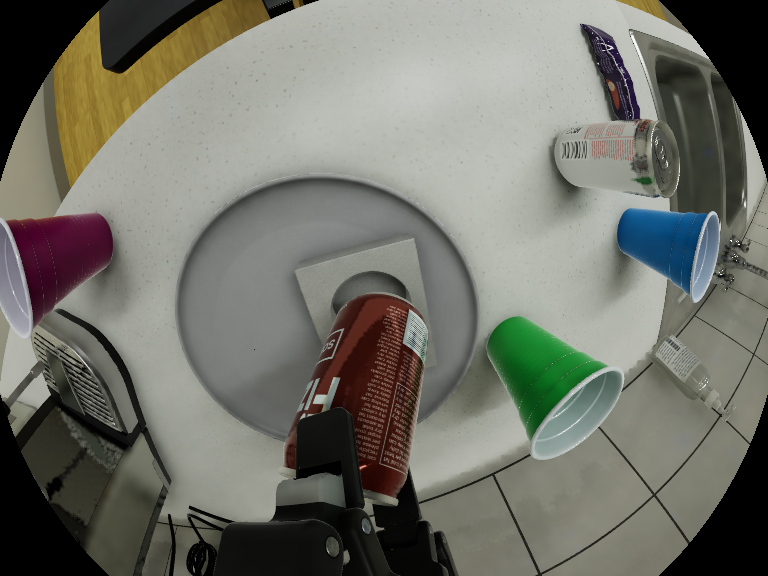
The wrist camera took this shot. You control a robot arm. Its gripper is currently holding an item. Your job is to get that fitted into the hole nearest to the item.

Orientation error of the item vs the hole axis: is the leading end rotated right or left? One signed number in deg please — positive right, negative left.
+23

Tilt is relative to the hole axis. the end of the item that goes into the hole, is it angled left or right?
right

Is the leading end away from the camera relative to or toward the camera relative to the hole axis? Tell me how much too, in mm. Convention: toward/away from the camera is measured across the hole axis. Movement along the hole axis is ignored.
toward, 3 mm

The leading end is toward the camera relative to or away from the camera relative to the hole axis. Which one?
toward

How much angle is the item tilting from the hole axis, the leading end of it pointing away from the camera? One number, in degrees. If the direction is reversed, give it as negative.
-18
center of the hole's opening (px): (371, 310)
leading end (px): (385, 318)
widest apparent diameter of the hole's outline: 82 px
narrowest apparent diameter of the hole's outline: 73 px
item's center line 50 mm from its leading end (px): (365, 389)
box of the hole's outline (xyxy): [330, 271, 411, 345]
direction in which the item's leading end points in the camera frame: [0.20, -0.66, 0.73]
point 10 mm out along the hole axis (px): (373, 316)
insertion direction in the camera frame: [-0.13, -0.36, 0.93]
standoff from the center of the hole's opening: 22 mm
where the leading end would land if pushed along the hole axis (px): (381, 303)
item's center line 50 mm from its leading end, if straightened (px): (399, 367)
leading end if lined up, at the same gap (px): (374, 325)
